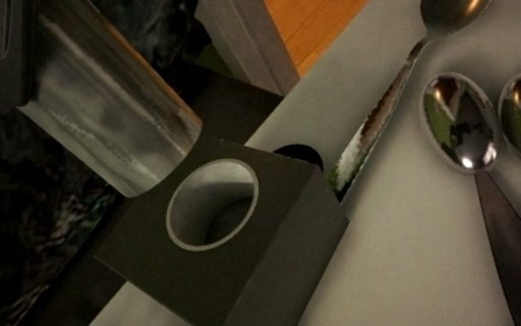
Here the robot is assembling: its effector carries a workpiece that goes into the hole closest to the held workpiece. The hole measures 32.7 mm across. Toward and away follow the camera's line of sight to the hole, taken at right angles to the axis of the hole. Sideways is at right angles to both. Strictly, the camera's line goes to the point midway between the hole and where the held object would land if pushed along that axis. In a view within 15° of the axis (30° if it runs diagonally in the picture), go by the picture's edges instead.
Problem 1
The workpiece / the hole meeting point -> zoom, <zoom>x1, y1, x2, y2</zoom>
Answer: <zoom>0, 0, 300, 300</zoom>
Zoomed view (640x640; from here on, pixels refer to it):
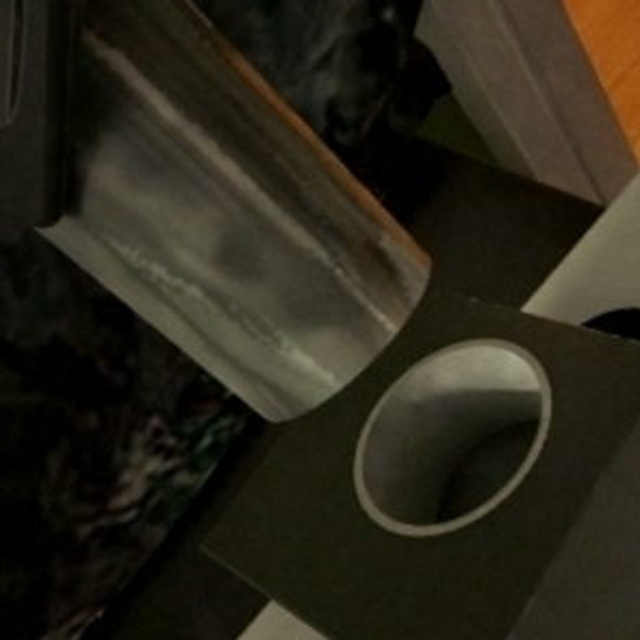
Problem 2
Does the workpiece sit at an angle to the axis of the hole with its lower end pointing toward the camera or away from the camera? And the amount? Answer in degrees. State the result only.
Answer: 17.3° toward
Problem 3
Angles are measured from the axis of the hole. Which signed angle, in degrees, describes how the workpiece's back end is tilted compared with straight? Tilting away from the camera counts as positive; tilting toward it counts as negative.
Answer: +17.3°
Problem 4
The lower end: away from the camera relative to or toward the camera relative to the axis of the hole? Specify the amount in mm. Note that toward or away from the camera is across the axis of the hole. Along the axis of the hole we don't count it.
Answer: 4 mm away
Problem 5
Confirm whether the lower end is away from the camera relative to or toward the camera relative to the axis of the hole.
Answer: Away
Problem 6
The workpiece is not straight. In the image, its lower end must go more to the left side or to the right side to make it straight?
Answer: left
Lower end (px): (344, 331)
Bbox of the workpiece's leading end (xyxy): [260, 250, 430, 421]
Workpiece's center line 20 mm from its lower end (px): (236, 230)
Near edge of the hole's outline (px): (505, 486)
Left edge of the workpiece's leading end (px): (262, 414)
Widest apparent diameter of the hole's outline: 208 px
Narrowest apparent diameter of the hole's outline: 145 px
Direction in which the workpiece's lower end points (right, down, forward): [0.59, 0.65, 0.48]
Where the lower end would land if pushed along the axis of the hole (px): (435, 422)
